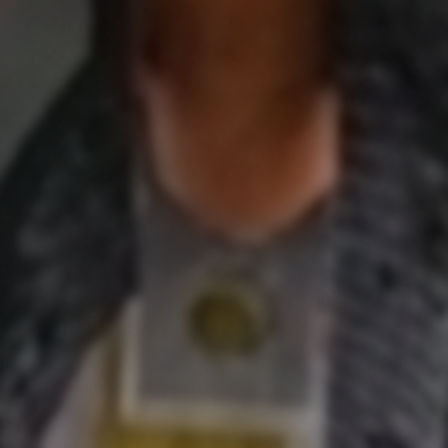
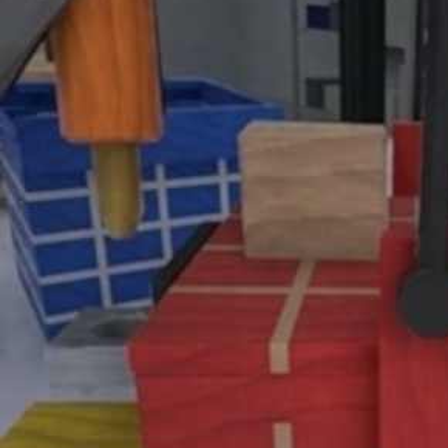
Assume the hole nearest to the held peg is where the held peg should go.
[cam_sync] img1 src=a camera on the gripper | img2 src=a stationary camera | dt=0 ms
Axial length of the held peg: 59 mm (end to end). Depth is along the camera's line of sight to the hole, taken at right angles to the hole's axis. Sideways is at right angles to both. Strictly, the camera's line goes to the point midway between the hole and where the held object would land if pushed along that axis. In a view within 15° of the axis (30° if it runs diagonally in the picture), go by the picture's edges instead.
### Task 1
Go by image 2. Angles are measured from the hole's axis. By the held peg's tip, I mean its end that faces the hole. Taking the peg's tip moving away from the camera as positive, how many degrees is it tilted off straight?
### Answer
-9°
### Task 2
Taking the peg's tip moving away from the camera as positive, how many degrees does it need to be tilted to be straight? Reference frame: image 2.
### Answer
9°
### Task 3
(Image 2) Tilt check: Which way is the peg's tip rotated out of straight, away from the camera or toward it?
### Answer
The tip is rotated 9° toward the camera.
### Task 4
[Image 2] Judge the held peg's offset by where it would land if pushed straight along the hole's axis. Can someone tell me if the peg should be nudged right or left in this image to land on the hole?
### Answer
It should be nudged left.
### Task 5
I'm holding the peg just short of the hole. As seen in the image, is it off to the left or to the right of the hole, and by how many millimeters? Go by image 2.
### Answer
To the right, 1.7 mm
